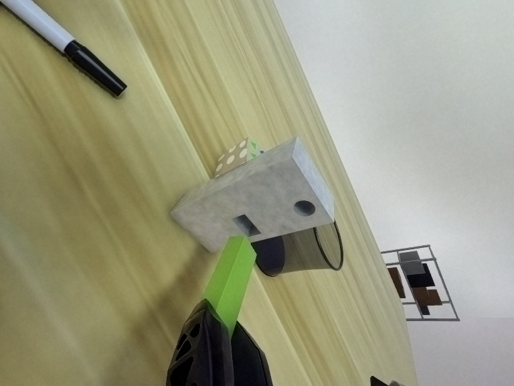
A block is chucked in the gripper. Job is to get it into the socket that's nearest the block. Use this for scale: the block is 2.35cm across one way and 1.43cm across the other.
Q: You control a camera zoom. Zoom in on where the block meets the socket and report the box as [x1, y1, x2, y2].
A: [190, 190, 350, 350]
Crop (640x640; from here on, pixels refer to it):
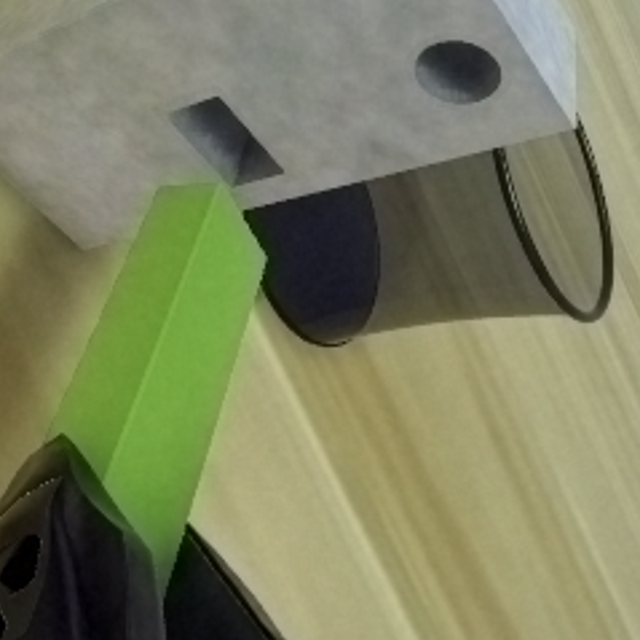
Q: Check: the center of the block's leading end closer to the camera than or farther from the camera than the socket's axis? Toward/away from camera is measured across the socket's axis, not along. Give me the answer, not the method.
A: farther
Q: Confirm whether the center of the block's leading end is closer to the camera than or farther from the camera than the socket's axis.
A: farther
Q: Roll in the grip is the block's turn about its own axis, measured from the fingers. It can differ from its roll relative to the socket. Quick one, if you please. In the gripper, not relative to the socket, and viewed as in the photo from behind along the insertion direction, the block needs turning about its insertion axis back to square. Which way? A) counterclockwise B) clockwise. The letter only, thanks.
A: A
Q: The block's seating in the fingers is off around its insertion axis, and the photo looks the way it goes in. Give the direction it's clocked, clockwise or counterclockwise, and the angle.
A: clockwise, 12°
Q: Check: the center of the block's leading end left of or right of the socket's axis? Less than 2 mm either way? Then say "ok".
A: right
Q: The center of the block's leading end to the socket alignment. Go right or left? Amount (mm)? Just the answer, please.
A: left, 3 mm
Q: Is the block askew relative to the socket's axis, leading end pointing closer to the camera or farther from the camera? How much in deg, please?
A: farther, 1°
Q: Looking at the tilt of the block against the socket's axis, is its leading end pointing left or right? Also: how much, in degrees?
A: right, 1°
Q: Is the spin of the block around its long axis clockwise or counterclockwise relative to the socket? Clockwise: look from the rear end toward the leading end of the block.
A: clockwise
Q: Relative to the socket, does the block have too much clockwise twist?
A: Yes.
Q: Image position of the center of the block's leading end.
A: (214, 221)
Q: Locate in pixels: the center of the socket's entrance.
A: (225, 143)
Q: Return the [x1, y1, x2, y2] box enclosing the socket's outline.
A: [163, 95, 286, 187]
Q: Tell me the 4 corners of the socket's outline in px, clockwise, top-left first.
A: (163, 114), (218, 95), (286, 173), (231, 187)
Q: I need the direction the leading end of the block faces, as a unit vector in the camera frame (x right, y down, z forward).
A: [0.25, -0.61, 0.75]
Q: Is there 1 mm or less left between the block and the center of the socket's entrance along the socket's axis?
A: no
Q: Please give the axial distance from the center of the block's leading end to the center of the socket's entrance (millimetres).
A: 17 mm
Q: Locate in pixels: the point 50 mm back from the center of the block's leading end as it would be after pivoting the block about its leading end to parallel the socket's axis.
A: (120, 483)
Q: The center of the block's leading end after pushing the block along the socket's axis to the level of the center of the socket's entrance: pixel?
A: (237, 158)
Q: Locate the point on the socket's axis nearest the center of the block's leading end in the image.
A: (200, 207)
